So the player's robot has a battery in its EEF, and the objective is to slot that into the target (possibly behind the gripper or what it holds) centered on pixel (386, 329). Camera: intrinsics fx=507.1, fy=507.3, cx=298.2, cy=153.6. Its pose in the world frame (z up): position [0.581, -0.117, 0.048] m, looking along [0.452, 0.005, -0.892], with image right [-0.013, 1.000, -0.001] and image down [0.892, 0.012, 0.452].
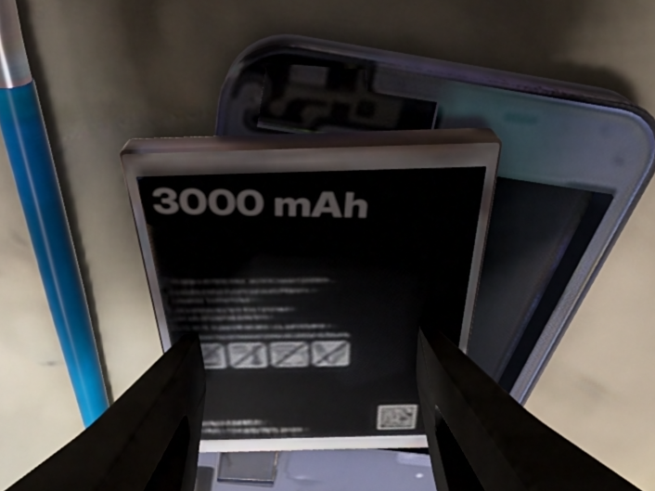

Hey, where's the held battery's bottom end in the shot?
[313, 307]
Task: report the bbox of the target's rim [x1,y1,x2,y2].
[212, 137, 618, 460]
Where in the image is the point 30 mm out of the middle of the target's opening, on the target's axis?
[415, 472]
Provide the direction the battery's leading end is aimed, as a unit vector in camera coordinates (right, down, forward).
[0.00, -0.46, 0.89]
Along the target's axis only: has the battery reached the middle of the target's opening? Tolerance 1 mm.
Yes
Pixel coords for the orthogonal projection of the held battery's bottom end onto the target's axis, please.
[386, 330]
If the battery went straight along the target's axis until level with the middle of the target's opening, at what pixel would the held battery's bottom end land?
[313, 306]
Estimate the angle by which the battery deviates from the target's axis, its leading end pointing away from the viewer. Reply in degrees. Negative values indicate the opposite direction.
0
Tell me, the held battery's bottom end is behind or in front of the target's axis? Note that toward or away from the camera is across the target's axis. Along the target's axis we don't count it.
In front
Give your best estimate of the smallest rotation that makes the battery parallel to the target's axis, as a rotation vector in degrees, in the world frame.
[0, 0, 0]
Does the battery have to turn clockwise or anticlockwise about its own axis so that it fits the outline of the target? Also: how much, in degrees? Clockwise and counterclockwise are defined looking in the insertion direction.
12° clockwise
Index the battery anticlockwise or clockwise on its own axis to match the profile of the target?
Clockwise
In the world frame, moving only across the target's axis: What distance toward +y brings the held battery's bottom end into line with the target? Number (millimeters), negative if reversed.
15.6
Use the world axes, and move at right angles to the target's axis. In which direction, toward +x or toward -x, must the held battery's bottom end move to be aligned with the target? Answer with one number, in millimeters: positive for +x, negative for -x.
6.4
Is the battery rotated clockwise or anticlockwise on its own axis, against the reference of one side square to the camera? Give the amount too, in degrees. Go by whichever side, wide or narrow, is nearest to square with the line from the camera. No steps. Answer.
0°
